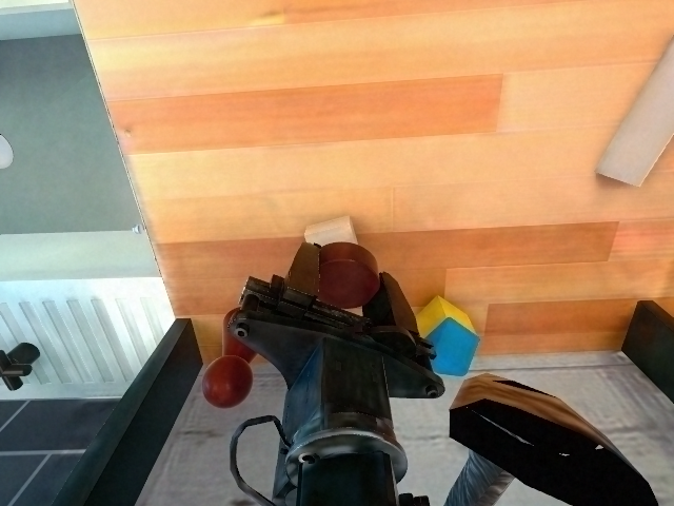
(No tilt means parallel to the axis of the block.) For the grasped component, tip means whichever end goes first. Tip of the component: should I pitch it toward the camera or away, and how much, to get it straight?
Away, 16°

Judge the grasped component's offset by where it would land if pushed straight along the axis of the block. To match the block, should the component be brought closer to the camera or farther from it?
Closer

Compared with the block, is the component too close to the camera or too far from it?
Too far

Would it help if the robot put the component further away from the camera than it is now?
No

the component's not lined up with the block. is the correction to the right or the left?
to the left

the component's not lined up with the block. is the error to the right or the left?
to the right
